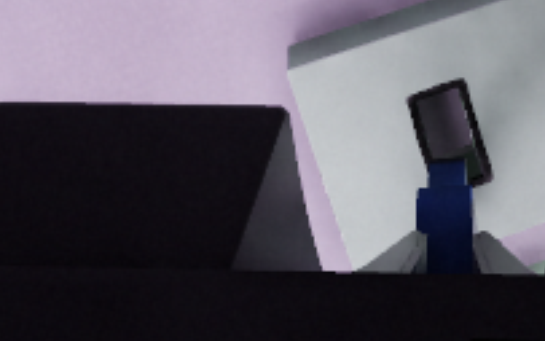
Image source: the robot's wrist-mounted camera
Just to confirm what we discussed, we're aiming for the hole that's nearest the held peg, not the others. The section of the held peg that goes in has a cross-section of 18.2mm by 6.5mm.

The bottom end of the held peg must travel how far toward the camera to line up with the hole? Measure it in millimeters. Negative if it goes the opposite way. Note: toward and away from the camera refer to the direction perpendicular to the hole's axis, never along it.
8.5
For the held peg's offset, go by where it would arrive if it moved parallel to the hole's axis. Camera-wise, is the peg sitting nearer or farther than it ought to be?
farther
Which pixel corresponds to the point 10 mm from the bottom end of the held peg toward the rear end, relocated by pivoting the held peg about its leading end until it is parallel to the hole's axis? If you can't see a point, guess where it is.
[462, 237]
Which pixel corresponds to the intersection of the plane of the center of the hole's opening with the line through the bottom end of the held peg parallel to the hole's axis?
[447, 182]
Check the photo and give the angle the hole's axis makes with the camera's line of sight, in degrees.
35
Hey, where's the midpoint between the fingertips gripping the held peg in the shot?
[447, 253]
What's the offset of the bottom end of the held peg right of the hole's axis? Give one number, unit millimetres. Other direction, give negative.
-2.7
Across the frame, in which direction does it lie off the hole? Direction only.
left
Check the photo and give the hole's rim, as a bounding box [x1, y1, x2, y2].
[414, 86, 484, 191]
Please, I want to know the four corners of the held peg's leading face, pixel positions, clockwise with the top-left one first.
[429, 159], [464, 156], [474, 238], [440, 241]
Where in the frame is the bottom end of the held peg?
[452, 199]
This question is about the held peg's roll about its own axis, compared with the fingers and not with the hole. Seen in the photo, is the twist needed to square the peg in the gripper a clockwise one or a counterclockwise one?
It's a clockwise twist.
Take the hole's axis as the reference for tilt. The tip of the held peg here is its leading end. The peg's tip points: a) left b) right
b
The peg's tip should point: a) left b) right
a
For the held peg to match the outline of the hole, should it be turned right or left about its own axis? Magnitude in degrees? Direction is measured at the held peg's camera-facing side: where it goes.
8° left
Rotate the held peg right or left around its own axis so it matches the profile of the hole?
left
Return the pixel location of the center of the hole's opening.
[450, 139]
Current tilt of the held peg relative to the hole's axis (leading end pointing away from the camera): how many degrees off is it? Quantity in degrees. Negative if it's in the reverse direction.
-1
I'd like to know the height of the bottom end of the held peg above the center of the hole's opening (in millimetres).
5.1
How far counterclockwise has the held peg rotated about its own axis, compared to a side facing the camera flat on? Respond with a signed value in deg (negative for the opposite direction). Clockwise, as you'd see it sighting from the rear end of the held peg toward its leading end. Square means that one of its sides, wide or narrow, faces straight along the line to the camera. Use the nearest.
8
